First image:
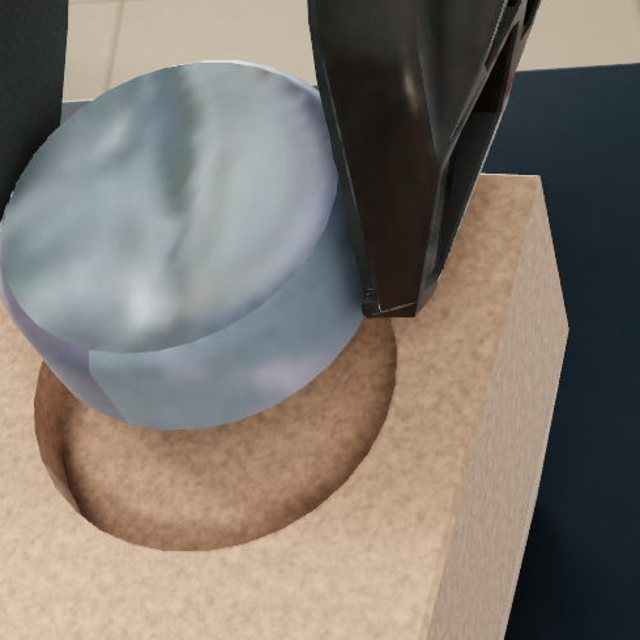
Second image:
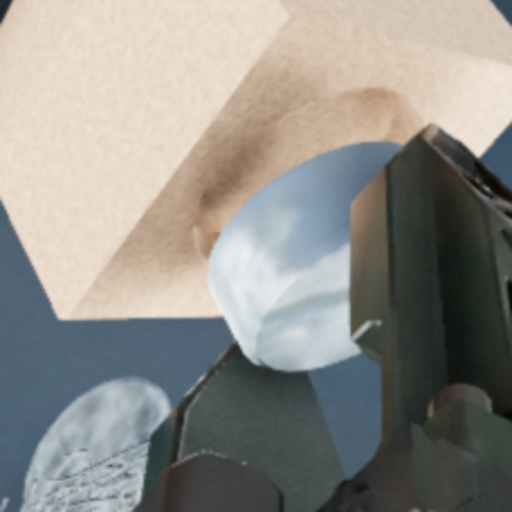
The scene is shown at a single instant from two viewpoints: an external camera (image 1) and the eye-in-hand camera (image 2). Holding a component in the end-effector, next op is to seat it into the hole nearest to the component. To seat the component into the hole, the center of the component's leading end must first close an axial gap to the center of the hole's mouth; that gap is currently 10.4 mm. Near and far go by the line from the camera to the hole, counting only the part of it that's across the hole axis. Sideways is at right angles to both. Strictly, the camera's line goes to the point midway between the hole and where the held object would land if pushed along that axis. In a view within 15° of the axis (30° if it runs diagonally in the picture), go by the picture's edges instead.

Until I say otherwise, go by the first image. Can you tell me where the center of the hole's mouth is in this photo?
[205, 376]

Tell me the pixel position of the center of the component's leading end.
[203, 275]

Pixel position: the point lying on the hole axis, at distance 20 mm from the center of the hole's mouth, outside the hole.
[142, 279]

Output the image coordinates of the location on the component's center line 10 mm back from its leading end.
[172, 220]

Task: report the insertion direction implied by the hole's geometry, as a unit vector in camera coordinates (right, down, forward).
[0.43, 0.47, 0.77]

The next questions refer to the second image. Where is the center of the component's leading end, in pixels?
[319, 226]

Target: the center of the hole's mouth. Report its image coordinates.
[311, 183]

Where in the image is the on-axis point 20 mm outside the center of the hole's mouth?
[376, 282]

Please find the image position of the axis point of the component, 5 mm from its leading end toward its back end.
[335, 252]

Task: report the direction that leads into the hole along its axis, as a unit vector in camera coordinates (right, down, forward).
[-0.49, -0.73, 0.47]

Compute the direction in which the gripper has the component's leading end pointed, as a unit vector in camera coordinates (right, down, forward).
[-0.48, -0.74, 0.48]

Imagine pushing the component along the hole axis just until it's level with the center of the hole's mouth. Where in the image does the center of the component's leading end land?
[286, 175]

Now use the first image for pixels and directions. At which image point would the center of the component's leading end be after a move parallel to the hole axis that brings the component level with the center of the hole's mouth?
[232, 325]

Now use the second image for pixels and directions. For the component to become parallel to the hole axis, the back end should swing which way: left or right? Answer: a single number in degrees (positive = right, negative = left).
1

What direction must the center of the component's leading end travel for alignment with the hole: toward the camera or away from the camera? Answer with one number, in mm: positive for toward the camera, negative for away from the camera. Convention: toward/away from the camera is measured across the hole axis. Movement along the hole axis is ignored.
-6.1

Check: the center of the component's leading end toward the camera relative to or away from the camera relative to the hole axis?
toward

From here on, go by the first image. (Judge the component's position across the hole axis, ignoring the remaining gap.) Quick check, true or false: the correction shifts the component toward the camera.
True

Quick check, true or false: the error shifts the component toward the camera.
False
